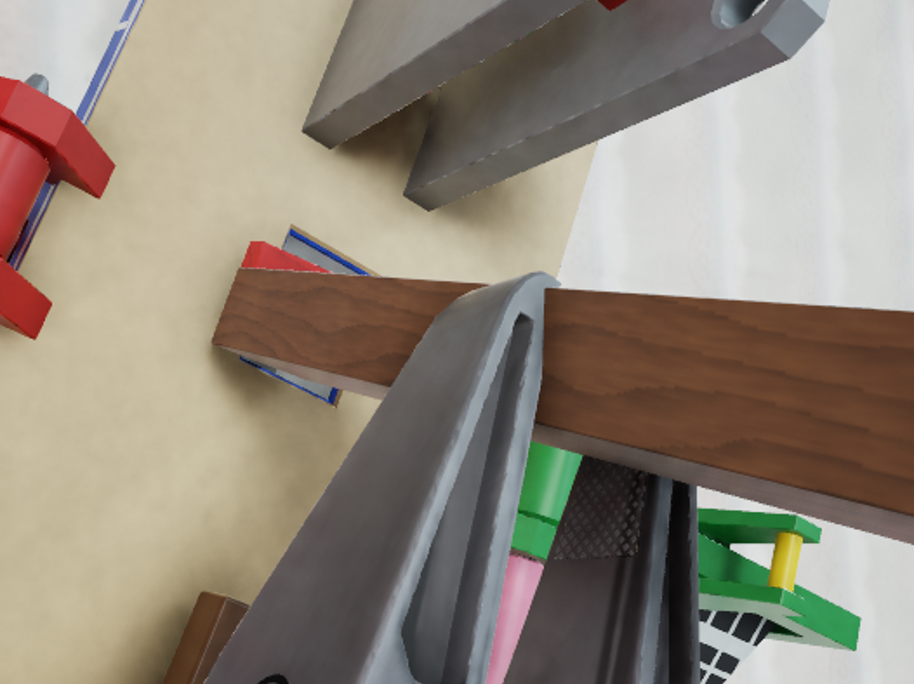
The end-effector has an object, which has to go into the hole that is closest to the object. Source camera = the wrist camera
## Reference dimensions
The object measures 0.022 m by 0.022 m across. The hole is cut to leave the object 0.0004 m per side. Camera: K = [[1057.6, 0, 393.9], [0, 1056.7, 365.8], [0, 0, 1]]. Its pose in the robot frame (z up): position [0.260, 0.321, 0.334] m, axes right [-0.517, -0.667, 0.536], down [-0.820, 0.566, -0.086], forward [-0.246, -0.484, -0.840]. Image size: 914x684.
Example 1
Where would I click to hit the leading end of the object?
(274, 309)
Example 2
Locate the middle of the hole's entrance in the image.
(313, 316)
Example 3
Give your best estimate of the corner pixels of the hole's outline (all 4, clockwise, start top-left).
(291, 225), (382, 277), (335, 407), (238, 359)
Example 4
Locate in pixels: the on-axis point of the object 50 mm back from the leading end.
(398, 327)
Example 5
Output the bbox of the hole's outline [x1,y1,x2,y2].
[238, 225, 382, 407]
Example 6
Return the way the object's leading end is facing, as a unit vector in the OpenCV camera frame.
[-0.50, -0.10, 0.86]
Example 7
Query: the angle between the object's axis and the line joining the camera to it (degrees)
24°
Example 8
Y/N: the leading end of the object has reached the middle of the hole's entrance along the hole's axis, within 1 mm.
no
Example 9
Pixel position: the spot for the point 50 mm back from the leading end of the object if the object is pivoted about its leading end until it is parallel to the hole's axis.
(410, 269)
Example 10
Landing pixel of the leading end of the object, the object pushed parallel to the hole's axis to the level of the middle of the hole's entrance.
(261, 313)
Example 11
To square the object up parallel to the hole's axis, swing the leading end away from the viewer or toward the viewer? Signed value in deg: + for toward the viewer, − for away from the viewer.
5
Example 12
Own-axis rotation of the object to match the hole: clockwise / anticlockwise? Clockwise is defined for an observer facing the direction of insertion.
clockwise
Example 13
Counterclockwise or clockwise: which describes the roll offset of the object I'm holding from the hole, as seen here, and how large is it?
Counterclockwise, 5°.
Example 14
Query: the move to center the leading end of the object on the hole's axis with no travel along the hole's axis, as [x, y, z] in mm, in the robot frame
[-7.2, -9.9, 0.0]
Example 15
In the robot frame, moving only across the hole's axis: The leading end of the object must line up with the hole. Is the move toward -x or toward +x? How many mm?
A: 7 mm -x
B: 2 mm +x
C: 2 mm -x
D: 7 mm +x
A
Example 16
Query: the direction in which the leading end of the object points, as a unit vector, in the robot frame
[0.13, -0.14, -0.98]
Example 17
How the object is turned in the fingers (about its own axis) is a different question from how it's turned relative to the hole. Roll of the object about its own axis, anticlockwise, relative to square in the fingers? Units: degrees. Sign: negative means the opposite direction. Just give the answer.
12
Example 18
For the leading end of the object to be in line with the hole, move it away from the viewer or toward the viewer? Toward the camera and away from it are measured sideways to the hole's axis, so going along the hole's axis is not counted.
away
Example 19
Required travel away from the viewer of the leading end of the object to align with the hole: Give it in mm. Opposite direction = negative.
12
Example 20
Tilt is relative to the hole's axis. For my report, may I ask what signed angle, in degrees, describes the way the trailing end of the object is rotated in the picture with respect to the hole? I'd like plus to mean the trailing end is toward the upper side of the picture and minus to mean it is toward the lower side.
-10°
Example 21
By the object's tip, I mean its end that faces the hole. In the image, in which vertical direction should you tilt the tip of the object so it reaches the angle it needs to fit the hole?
Down
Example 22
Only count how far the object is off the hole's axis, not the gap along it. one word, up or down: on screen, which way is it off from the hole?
up
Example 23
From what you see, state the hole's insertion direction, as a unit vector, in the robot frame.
[0.00, 0.00, -1.00]
